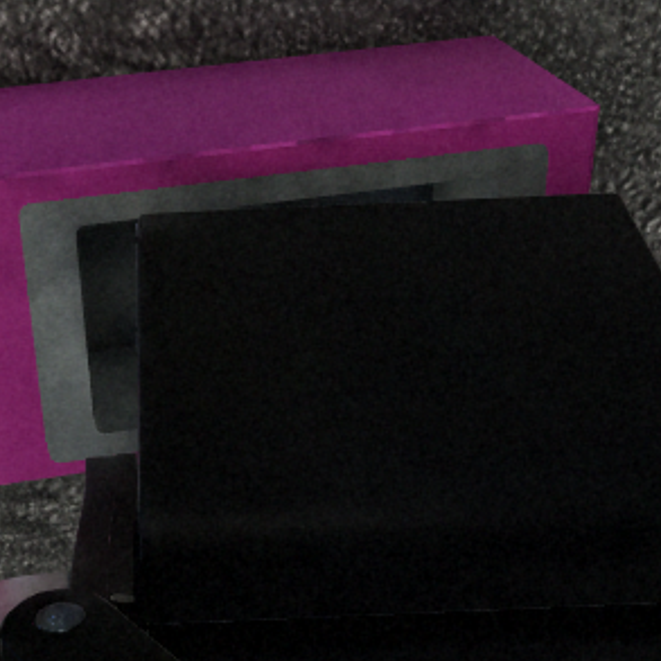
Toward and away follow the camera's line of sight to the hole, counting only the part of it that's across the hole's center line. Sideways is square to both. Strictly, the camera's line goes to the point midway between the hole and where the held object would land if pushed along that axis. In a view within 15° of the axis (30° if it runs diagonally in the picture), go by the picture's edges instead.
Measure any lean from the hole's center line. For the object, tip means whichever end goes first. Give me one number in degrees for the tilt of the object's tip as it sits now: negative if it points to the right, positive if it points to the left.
-13°

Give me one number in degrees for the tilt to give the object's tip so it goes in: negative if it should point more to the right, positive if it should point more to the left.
+13°

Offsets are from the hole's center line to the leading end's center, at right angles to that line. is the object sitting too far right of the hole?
yes

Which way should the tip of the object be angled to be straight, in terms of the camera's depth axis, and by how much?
Away from the camera, 6°

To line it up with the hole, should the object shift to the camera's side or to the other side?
the other side

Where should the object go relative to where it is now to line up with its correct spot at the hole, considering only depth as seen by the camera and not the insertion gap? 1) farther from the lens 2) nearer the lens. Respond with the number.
1
